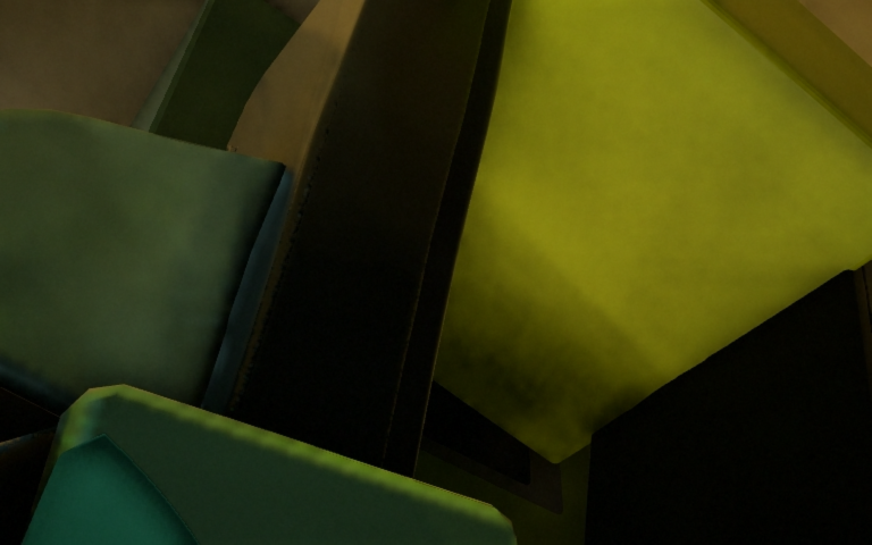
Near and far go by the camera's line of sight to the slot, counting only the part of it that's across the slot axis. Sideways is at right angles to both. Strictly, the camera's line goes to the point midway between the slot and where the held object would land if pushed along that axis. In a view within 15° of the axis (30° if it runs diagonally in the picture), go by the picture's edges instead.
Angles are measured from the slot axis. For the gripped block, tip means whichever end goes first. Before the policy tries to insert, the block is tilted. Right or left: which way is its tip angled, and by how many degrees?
Left, 2.6 degrees
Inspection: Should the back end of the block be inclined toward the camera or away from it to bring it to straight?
The back end should be inclined 3.1° away from the camera.
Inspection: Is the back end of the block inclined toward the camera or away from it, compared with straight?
The back end is inclined 3.1° toward the camera.
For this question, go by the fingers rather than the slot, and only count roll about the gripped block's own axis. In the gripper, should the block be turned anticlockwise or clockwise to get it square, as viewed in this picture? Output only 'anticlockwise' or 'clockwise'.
anticlockwise
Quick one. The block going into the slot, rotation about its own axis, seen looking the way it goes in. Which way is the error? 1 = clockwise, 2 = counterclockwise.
1
